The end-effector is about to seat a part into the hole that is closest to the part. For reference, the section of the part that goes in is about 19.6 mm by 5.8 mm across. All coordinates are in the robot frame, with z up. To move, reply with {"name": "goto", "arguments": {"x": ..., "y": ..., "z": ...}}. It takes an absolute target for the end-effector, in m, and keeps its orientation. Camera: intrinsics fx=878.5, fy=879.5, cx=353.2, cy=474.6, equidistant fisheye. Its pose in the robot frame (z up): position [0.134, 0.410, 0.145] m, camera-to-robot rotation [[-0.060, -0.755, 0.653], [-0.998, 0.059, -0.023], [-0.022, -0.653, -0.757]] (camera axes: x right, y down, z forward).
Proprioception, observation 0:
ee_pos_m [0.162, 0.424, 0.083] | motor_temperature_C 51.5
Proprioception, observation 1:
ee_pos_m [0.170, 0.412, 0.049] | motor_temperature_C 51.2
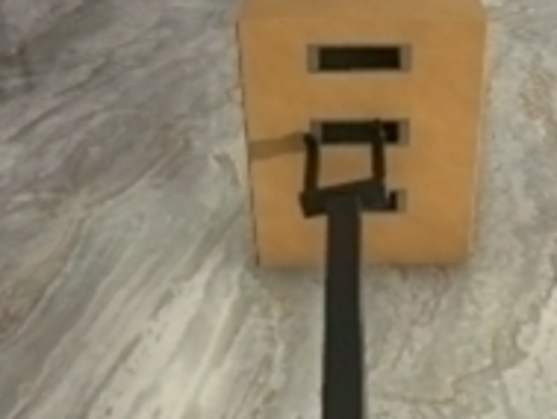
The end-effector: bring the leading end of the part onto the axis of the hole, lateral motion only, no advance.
{"name": "goto", "arguments": {"x": 0.170, "y": 0.408, "z": 0.049}}

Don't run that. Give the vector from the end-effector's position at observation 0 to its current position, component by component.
[0.008, -0.012, -0.034]

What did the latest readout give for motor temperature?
51.2 C
